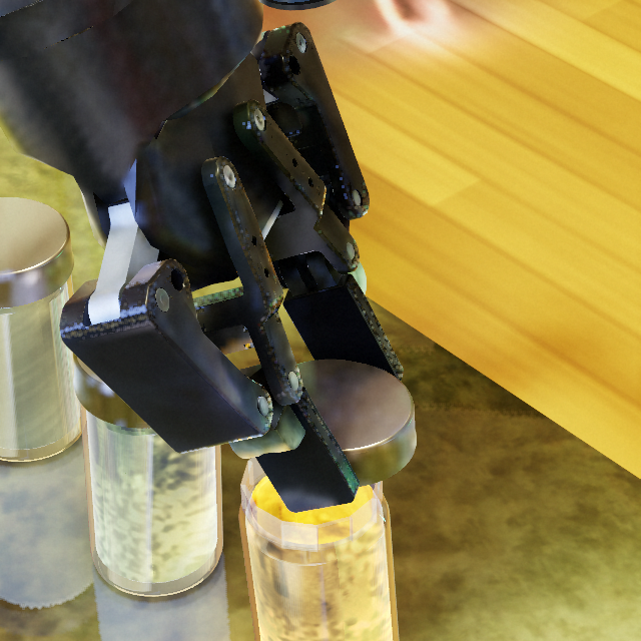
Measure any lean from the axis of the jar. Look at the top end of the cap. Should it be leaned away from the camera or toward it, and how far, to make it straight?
Toward the camera, 3.0 degrees

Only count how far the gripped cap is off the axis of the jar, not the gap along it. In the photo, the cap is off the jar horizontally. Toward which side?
The right side

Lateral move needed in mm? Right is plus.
-7.1 mm

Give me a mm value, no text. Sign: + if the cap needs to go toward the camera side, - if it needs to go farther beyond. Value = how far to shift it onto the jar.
13.3
